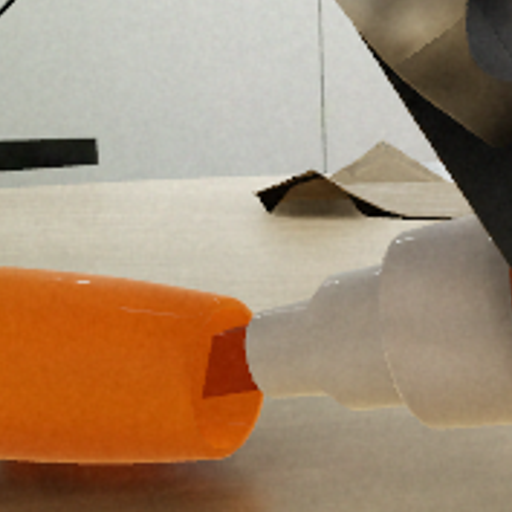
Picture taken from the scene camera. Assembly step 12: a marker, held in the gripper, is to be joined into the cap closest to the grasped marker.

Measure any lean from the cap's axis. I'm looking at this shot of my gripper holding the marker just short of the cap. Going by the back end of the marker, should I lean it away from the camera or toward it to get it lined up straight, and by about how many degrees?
Away from the camera, 3°

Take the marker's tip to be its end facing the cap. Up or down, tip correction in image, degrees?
Up 11°

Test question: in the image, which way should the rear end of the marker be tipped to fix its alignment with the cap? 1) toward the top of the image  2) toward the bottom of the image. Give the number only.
2

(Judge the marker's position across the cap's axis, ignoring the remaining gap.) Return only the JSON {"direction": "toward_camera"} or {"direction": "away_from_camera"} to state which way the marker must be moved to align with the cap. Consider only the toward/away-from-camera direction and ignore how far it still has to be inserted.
{"direction": "away_from_camera"}
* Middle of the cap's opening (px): (229,377)
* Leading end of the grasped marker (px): (207,376)
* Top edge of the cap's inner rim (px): (234,307)
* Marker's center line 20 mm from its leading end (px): (432,341)
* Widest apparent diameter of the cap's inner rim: 140 px
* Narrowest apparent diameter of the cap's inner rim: 72 px
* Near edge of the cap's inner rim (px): (190,375)
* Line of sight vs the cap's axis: 61°
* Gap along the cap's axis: 2.7 mm
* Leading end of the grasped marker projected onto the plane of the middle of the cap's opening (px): (177,374)
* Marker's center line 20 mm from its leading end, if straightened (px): (438,390)
